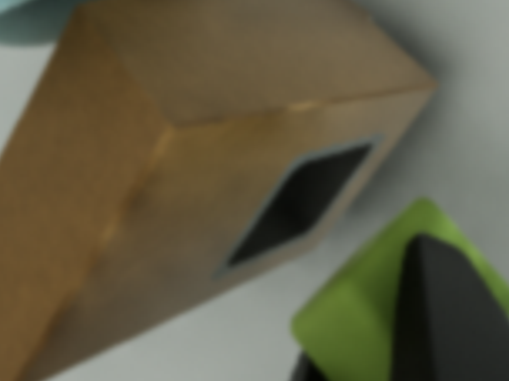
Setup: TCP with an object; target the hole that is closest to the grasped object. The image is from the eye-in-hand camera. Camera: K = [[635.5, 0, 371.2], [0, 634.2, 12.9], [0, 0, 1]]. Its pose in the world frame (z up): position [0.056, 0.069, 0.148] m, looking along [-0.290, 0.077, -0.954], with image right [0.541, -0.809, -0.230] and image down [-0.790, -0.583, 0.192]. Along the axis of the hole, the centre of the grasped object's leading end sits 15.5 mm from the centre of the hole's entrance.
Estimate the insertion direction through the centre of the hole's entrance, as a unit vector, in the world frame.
[0.00, 0.93, -0.37]
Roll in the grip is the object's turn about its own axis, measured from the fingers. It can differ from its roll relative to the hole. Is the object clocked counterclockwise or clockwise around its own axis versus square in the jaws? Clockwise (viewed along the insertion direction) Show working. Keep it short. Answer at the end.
Across its leading end, its midline runs from [306, 305] to [394, 215]
Square in the fingers, that would run from [315, 297] to [386, 223]
So it's rolled about 15° counterclockwise
So: Counterclockwise
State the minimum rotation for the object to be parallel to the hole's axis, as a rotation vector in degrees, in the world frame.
[-11, 3, 7]
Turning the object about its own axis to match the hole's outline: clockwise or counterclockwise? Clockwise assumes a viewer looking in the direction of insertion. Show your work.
Across its leading end, its midline runs from [306, 305] to [394, 215]
Matched to the hole, that would run from [322, 292] to [380, 228]
So it's rolled about 23° counterclockwise
So: Clockwise
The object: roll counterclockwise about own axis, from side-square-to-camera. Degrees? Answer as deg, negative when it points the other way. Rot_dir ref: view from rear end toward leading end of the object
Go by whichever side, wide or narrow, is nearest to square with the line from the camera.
-31
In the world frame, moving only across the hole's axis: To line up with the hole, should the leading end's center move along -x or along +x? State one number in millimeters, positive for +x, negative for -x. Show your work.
Move right ≈ -0.5 mm, along [0.82, -0.21, -0.54]
Move to the far side ≈ 4.4 mm, along [-0.58, -0.30, -0.76]
x: -0.5 × 0.82 + 4.4 × -0.58 = -3.0 mm
So: -3.0
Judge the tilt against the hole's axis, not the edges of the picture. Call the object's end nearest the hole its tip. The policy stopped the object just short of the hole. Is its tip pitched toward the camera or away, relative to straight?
Its tip is pitched toward the camera.
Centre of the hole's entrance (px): [304, 202]
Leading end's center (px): [354, 256]
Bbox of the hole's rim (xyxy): [222, 141, 377, 270]
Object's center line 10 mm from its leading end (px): [391, 300]
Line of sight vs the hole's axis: 73°
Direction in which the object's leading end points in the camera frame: [-0.67, -0.71, 0.20]
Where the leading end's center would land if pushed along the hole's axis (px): [301, 195]
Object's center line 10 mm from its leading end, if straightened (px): [391, 300]
